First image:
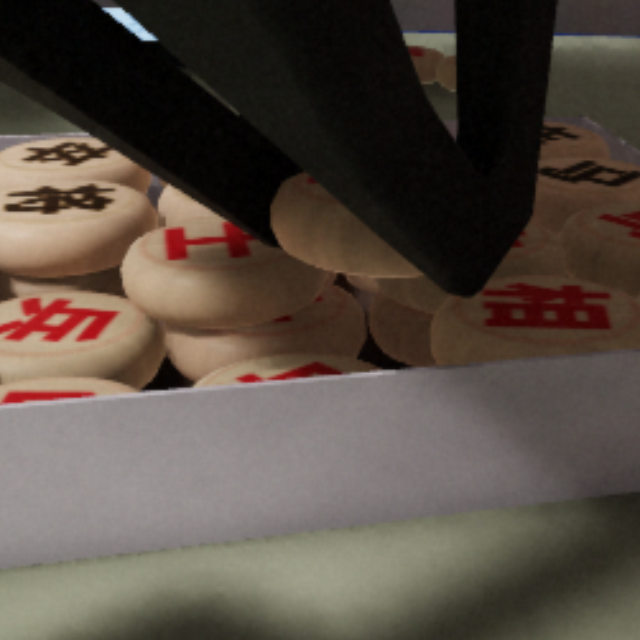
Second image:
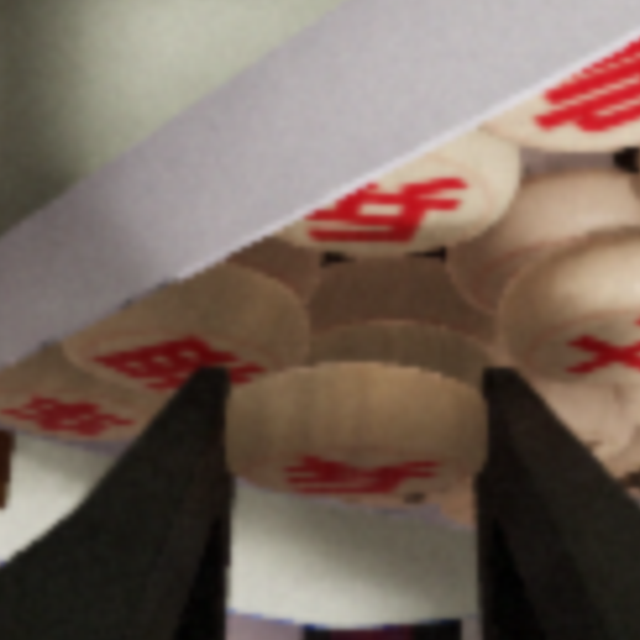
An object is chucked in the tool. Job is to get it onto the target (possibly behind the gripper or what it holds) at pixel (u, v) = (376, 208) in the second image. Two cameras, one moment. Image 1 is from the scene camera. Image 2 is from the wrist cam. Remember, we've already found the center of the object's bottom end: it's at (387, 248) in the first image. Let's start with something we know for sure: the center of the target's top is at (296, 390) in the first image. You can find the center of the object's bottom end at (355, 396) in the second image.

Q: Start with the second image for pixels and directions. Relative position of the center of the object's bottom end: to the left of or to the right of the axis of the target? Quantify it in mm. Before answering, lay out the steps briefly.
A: Leading end at (355, 396), target at (376, 208)
Gap along the axis ≈ 13.3 mm
Pushed straight on, it lands at (355, 273)
Its miss has a component of 20.3 px to the left
Scale that way ≈ 10.37 px/mm
Offset = 20.3 / 10.37 = 2.0 mm
So: left, 2.0 mm
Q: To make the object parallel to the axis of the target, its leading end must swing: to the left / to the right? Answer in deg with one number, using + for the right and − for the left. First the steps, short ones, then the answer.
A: Leading end at (355, 396)
10 mm back along its center line: (355, 496)
If it were straight, that would be at (355, 495)
The difference has a component of 0.1 px to the right
At about 10.61 px/mm, that's 0.1 / 10.61 = 0.0 mm
Its tail end leans asin(0.0 / 10) = 0° that way
So: 0
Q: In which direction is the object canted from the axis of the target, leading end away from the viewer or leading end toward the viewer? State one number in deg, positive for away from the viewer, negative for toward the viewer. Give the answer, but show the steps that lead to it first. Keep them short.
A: If it were straight, the object would be seen about 72° from end-on
It's seen about 74° from end-on
Its tail end leans 74 - 72 = 2° away from the viewer, so its leading end points toward the viewer
So: -2
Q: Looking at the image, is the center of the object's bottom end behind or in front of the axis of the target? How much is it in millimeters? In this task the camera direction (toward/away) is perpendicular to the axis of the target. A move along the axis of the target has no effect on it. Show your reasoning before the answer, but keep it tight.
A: The second image: leading end at (355, 396), target at (376, 208)
The first image: leading end at (387, 248), target at (296, 390)
Let g be the gap along the axis, d the offset away from the second image's camera, and s the offset to the right in the second image
s ≈ -2.0 mm
In the second image it looks 18.4 mm out along the axis: 0.89 g + 0.45 d = 18.4
In the first image it looks 11.1 mm across the axis (right is positive): 0.66 d - 0.75 s = 11.1
Solving: g = 13.3 mm, d = 14.5 mm
So: behind, 14.5 mm
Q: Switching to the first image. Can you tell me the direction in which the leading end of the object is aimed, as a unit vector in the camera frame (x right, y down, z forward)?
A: [-0.04, 0.94, 0.34]
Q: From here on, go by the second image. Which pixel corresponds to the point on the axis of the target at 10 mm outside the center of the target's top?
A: (376, 310)
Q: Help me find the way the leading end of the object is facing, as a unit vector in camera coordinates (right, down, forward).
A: [0.01, -0.85, 0.53]
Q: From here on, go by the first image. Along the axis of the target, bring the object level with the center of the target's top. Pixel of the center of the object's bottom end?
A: (387, 352)
